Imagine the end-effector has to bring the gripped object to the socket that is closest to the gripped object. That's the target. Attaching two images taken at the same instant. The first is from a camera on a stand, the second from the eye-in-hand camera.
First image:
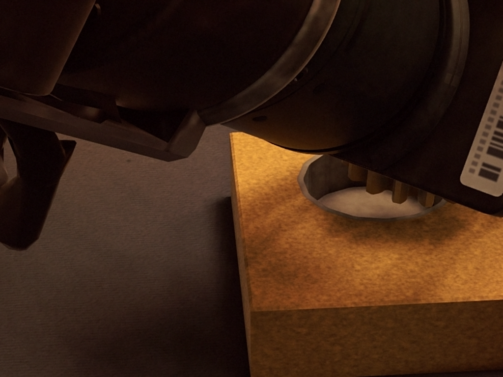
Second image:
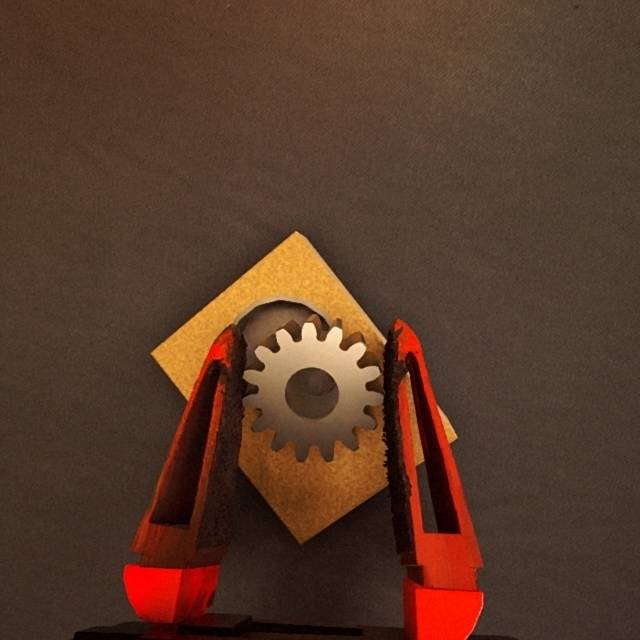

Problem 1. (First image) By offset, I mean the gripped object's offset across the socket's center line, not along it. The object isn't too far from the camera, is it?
No, it isn't.
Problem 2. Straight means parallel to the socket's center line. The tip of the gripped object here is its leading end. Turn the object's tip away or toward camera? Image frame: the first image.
toward
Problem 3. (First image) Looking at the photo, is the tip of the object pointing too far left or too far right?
It's pointing too far left.
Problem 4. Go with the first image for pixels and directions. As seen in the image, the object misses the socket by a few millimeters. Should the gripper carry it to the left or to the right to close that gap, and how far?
To the left, 11.2 mm
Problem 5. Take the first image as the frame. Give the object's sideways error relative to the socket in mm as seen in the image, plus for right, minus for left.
+11.2 mm
